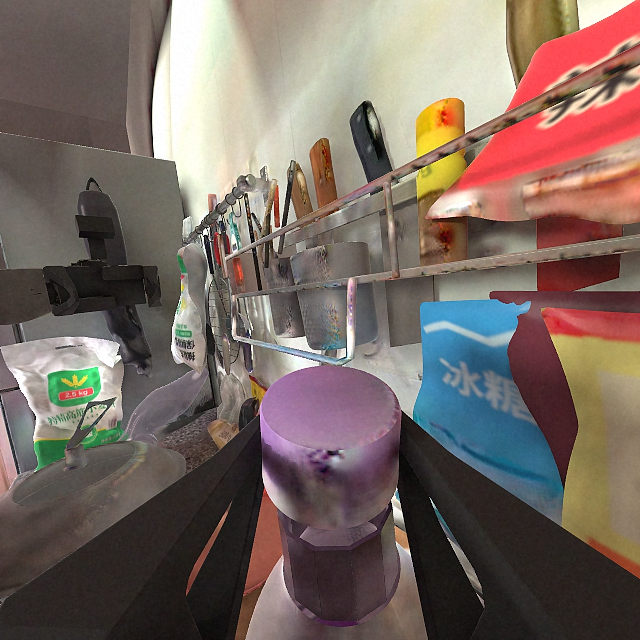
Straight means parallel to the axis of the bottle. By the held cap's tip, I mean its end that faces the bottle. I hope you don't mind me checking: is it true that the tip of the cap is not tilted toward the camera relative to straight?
Yes
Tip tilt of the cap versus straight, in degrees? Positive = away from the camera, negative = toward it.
+12.7°
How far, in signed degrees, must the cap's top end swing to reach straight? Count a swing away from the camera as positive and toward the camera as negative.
+12.7°
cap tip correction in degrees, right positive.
5.0
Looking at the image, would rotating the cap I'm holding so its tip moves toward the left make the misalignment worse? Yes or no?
Yes
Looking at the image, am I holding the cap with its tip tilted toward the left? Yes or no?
Yes
